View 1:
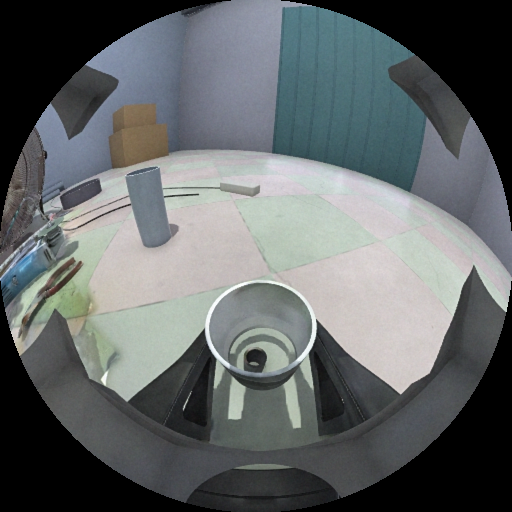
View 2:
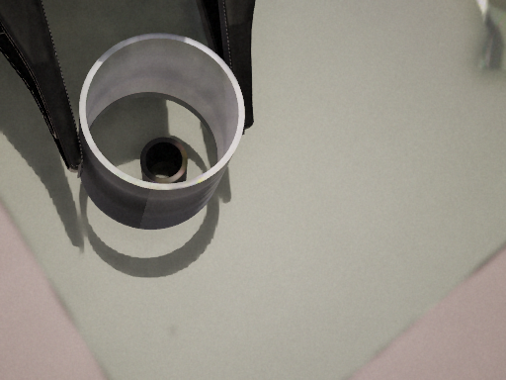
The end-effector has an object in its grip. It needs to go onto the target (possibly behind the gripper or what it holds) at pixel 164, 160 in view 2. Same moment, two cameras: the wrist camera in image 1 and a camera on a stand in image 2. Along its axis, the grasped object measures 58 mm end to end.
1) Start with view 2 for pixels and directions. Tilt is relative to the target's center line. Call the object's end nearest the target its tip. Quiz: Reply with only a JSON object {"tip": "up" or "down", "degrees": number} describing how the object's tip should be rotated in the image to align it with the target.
{"tip": "up", "degrees": 4}
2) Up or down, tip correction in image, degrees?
Up 4°
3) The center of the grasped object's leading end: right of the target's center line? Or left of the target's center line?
Left
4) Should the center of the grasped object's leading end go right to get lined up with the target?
Yes
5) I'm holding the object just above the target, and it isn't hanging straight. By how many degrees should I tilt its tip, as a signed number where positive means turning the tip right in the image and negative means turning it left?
5°
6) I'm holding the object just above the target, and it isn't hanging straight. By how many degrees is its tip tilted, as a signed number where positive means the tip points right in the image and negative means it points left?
-5°
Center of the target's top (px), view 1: [255, 356]
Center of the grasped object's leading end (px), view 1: [262, 356]
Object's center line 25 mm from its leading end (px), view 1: [261, 345]
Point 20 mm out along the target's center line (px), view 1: [256, 347]
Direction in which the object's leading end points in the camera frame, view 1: [0.05, 0.76, 0.65]
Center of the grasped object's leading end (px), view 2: [150, 159]
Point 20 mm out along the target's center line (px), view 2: [163, 148]
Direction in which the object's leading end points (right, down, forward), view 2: [-0.16, 0.26, 0.95]
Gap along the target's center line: 3 mm
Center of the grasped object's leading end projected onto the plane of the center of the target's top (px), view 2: [150, 161]
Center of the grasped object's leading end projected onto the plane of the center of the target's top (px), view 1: [262, 357]
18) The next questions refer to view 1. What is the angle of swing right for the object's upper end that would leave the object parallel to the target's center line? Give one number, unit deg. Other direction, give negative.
+5
